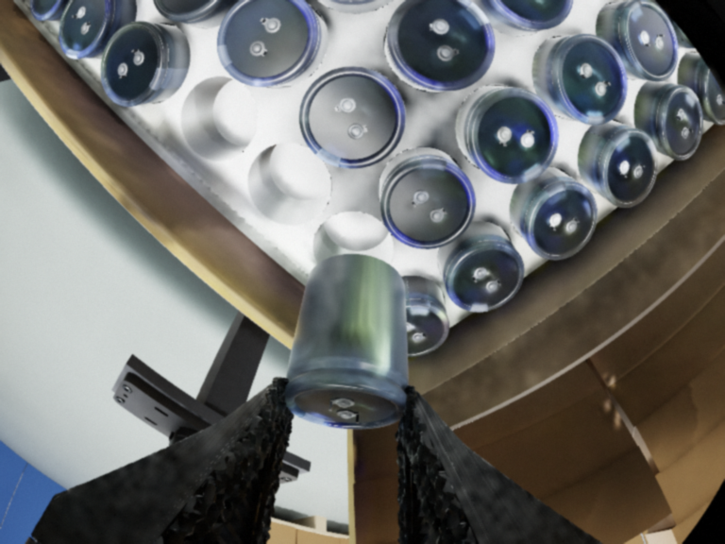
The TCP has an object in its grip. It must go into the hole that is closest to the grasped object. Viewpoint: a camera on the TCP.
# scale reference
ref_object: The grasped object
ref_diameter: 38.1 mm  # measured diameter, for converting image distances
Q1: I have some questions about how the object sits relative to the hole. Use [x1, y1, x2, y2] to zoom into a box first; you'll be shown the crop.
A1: [150, 164, 530, 544]
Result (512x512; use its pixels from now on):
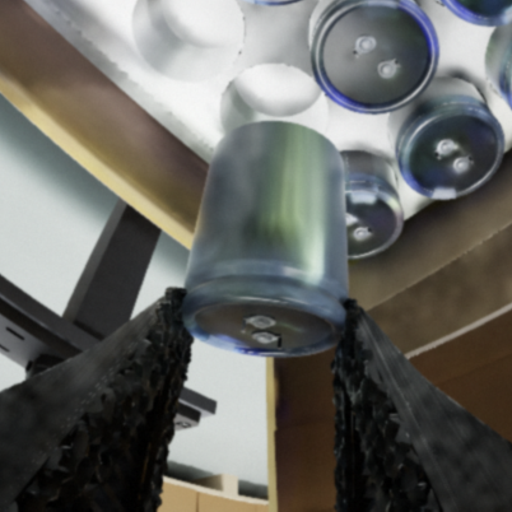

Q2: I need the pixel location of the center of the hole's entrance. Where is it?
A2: [273, 115]

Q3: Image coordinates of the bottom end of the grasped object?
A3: [277, 167]

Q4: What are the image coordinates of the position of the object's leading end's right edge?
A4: [342, 174]

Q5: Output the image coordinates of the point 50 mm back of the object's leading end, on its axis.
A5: [262, 333]

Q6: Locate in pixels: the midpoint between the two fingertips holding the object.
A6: [264, 316]

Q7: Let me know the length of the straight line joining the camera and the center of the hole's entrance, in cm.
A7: 15.5 cm

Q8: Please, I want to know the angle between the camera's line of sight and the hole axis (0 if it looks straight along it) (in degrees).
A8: 29 degrees

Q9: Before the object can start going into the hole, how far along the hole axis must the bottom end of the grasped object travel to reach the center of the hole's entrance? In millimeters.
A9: 33.9 mm

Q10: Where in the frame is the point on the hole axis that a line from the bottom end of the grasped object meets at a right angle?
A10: [265, 171]

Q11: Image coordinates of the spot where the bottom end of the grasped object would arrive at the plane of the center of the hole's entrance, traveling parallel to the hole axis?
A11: [283, 111]

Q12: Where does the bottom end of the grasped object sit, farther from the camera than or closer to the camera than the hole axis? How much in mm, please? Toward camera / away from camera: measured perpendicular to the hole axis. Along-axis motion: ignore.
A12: closer, 2.0 mm

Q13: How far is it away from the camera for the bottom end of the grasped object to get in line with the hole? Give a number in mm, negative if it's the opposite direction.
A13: +2.0

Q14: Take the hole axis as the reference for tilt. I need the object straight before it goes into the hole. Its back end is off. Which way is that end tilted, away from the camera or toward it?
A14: Away from the camera.

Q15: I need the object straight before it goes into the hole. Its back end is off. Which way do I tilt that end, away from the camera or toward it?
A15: Toward the camera.
